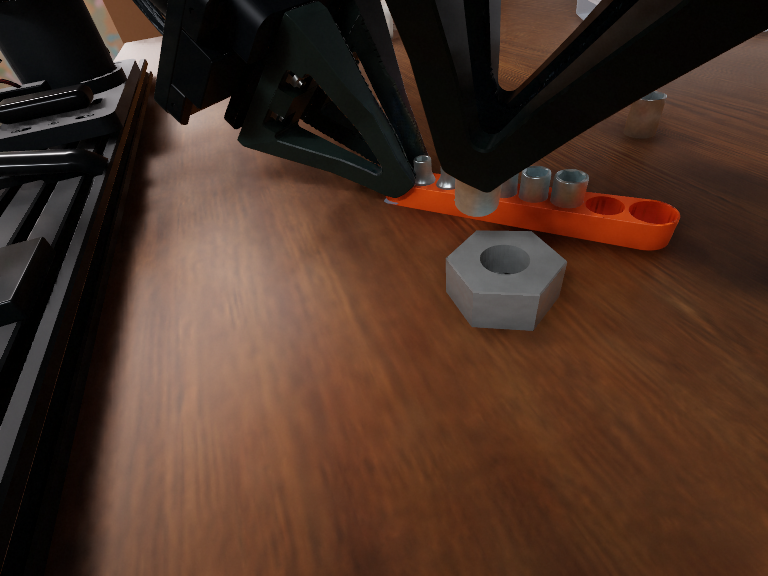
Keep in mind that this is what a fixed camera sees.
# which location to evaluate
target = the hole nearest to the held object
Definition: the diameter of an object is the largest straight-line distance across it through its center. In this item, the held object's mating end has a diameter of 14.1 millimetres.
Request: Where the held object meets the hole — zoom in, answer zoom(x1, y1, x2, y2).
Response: zoom(390, 150, 580, 340)
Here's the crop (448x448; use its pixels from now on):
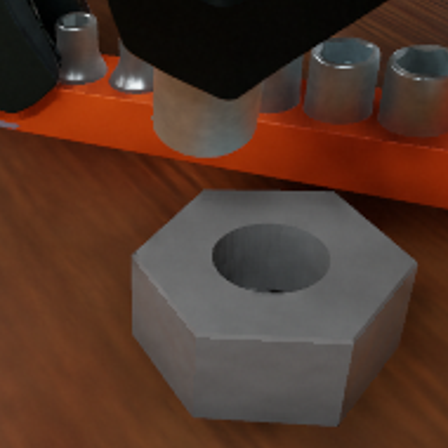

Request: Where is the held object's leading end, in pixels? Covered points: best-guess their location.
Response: (203, 121)

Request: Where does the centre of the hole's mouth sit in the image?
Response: (270, 256)

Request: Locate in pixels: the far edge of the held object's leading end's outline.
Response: (208, 84)

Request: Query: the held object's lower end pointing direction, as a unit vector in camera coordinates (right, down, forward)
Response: [0.10, 0.52, 0.85]

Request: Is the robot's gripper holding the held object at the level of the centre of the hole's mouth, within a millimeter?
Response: No

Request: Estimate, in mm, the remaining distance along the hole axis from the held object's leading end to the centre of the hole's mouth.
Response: 19.1 mm

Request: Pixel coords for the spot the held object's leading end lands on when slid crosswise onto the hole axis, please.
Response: (282, 139)

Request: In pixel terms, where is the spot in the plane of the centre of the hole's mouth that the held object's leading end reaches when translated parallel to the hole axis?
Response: (199, 235)

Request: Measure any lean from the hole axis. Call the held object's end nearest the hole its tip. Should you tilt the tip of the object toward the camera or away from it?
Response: toward

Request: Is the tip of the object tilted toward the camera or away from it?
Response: away

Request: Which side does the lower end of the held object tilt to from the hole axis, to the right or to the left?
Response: Left

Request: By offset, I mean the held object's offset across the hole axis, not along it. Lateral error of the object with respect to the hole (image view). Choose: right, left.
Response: Left

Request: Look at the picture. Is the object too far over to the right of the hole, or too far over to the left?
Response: left

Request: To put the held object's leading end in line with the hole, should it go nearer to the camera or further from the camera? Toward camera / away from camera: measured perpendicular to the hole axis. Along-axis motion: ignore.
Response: Nearer

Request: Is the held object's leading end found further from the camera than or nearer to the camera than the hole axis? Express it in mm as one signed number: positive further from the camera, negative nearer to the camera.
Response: 4.3
